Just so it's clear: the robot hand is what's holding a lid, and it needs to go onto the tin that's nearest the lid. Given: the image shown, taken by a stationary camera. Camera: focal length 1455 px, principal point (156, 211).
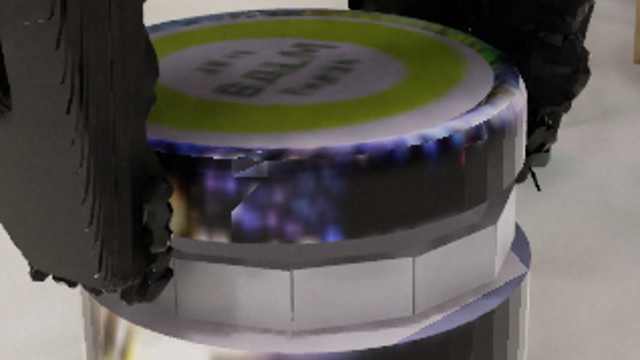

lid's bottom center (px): (282, 147)
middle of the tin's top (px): (299, 183)
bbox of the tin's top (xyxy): [93, 118, 515, 268]
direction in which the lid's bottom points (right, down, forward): [0.05, 0.92, 0.38]
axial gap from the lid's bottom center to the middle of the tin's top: 2.5 mm
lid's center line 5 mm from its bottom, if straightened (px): (280, 91)
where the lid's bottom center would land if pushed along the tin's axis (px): (283, 175)
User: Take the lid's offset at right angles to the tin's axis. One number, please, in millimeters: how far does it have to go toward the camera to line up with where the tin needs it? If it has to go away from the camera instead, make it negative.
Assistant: +2.1 mm
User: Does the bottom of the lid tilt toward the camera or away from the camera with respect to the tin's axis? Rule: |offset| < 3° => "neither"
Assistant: neither
